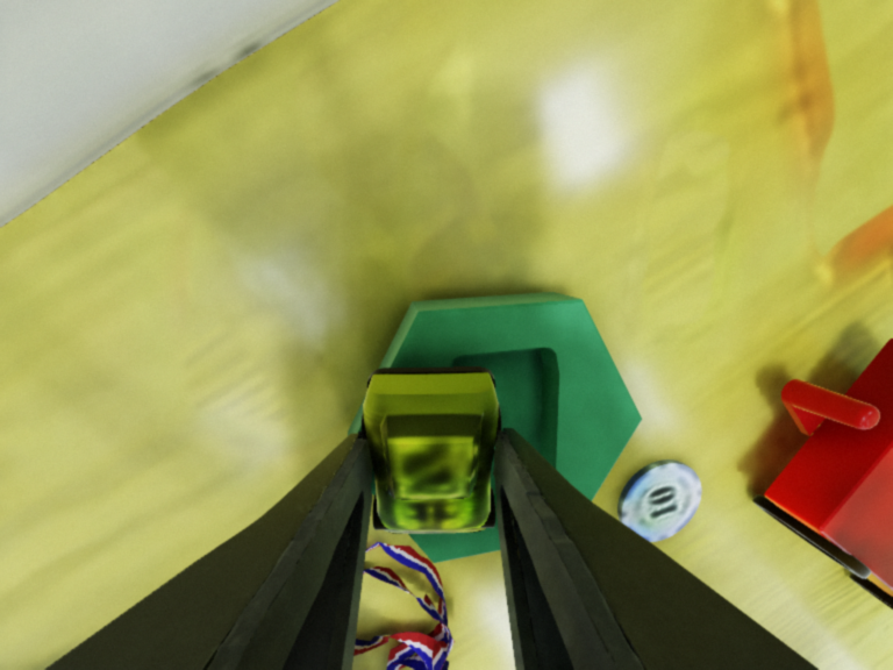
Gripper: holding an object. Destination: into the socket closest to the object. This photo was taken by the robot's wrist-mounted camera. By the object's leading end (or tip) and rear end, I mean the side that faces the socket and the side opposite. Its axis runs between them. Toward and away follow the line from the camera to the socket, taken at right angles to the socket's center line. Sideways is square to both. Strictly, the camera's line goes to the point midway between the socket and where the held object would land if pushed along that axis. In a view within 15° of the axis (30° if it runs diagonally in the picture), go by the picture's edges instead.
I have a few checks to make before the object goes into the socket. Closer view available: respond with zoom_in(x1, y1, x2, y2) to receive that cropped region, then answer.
zoom_in(160, 100, 700, 640)
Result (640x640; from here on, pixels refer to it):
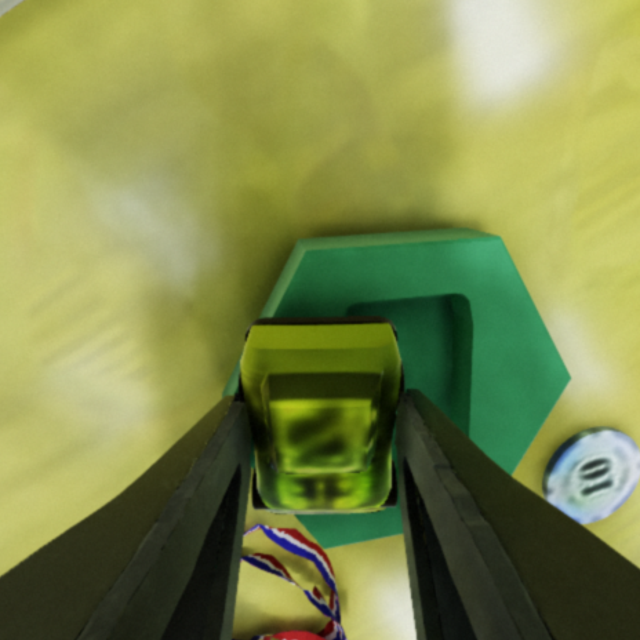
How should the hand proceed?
Swing the object's rear end 13° right and 5° toward the camera, pivoting on its leading end. Shift the object 21.2 mm right and 12.5 mm away from the camera. Then push it straight in.
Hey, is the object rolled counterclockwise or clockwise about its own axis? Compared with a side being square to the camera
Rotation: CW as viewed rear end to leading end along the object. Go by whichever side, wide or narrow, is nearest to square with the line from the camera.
Counterclockwise
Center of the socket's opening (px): [408, 402]
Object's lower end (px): [324, 418]
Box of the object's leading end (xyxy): [241, 313, 400, 502]
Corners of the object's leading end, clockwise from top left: [241, 315], [400, 313], [389, 500], [262, 502]
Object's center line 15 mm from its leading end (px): [323, 468]
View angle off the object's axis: 42°
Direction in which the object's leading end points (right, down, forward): [-0.02, -0.40, 0.92]
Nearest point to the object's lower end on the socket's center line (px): [419, 418]
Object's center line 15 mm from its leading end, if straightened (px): [335, 457]
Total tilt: 14°
